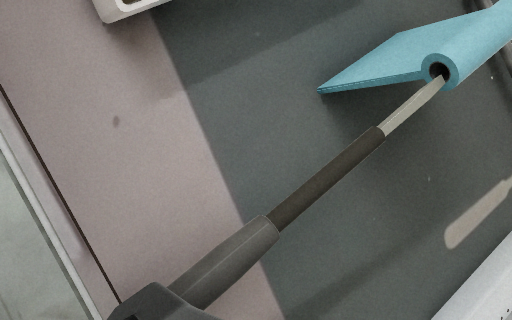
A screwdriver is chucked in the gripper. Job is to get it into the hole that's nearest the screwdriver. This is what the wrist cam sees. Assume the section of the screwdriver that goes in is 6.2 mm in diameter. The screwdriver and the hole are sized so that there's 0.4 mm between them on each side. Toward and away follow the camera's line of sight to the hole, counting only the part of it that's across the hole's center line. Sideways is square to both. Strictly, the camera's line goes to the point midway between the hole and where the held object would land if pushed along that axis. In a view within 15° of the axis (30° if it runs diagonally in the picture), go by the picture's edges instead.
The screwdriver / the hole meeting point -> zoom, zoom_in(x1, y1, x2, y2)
zoom_in(360, 50, 470, 160)
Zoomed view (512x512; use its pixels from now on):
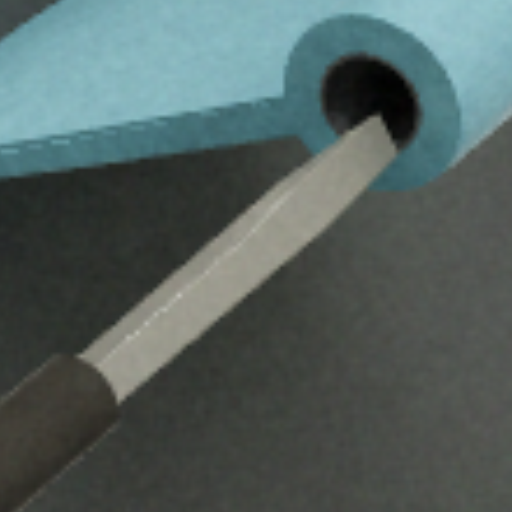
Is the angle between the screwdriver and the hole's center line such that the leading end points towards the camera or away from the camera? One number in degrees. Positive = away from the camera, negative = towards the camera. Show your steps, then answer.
If it were straight, the screwdriver would be seen about 41° from end-on
It's seen about 57° from end-on
Its back end leans 57 - 41 = 16° away from the camera, so its leading end points towards the camera
Final answer: -16
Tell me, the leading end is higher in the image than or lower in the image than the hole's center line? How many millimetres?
Lower, 2.3 mm
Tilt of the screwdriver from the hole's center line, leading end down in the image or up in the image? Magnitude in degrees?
Up, 1°
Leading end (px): (386, 133)
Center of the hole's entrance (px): (369, 104)
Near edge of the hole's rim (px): (402, 77)
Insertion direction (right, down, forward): [0.73, -0.53, 0.44]
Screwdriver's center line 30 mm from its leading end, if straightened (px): (119, 351)
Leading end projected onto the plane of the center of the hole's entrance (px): (393, 128)
